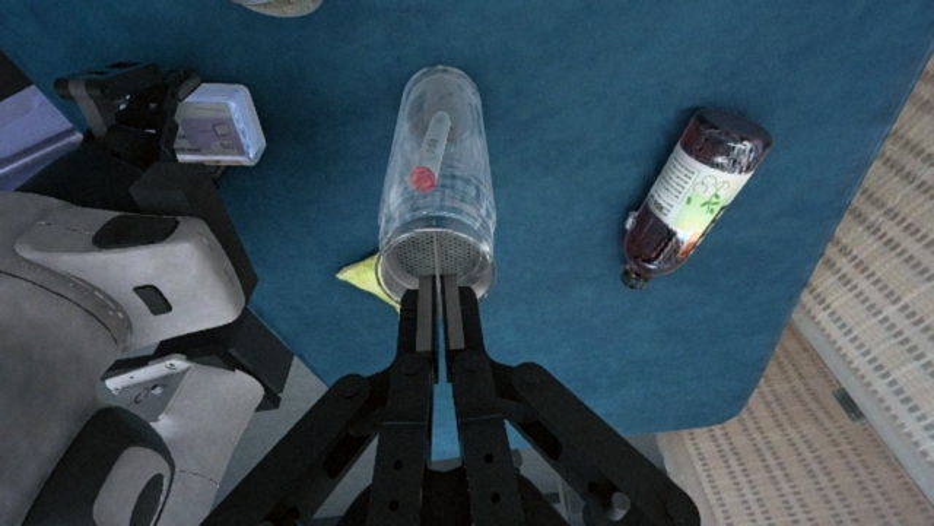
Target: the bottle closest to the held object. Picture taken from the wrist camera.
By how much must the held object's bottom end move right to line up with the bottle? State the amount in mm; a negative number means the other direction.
-1

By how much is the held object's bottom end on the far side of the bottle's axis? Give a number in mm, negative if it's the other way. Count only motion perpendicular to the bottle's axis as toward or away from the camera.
-22

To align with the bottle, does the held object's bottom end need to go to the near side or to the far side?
far side

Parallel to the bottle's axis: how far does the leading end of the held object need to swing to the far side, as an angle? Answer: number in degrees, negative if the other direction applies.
-0.9

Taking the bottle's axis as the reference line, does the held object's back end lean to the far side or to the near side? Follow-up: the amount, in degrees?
near side, 0.9°

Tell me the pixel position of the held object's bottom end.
(437, 254)

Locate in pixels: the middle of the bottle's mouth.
(436, 256)

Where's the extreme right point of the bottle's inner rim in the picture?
(487, 257)

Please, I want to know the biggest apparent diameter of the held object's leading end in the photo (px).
99 px

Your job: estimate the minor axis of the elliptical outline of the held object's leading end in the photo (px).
73 px

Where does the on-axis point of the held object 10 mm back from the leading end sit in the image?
(436, 270)

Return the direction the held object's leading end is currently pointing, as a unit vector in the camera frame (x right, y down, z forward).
[-0.02, -0.69, 0.72]

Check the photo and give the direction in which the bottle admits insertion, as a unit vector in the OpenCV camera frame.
[-0.03, -0.70, 0.71]

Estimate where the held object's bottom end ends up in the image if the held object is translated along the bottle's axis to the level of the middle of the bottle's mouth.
(438, 222)

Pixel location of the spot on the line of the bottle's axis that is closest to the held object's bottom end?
(435, 288)
